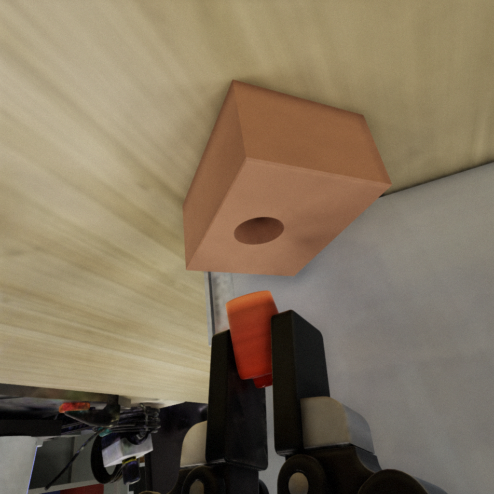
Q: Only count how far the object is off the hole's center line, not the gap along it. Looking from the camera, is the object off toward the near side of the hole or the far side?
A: Near side

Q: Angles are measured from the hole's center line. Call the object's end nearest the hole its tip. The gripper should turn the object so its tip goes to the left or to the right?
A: So the tip goes to the right.

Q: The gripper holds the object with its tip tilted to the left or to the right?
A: The tip is tilted to the left.

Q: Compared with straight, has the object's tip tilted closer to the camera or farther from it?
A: Closer to the camera.

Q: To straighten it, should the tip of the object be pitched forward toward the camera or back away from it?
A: The tip should be pitched back away from the camera.

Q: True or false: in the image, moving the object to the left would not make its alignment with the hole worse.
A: False
